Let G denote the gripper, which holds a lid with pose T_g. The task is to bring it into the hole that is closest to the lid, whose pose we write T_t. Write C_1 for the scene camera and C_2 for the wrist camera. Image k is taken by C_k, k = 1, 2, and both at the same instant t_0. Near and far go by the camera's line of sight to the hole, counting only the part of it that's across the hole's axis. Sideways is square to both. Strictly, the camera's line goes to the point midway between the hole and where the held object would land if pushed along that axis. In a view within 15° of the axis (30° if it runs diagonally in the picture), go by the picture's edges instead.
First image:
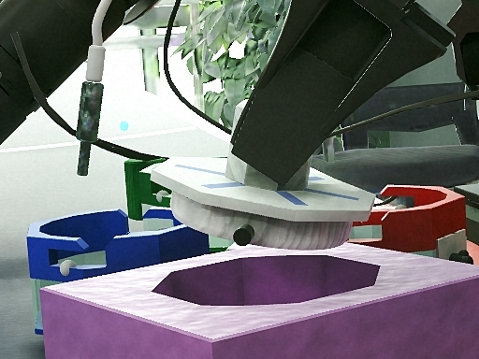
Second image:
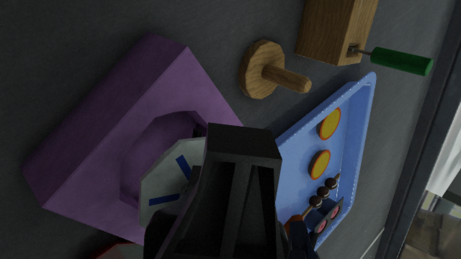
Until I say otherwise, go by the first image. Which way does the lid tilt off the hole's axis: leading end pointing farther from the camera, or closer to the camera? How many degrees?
Farther, 3°
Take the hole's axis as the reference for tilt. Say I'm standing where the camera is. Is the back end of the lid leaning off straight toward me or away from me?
Toward
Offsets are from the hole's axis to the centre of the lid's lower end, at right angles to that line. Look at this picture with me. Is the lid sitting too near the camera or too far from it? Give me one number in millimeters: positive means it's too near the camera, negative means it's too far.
-3.3 mm
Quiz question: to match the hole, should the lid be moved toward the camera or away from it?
Toward it
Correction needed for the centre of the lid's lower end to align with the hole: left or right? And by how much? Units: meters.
Right, 0.0019 m
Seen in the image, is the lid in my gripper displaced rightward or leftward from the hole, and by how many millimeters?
Leftward, 1.9 mm
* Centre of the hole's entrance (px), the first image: (267, 278)
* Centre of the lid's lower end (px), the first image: (259, 225)
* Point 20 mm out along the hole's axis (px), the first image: (264, 222)
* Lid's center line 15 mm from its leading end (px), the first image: (265, 184)
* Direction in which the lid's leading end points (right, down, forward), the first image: [-0.16, 0.97, 0.18]
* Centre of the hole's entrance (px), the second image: (171, 163)
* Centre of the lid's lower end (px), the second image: (189, 179)
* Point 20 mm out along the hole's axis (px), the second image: (188, 177)
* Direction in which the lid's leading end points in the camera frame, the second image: [-0.50, -0.41, 0.76]
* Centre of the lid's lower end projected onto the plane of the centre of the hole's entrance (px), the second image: (174, 166)
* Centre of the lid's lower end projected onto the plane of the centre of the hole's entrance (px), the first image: (262, 276)
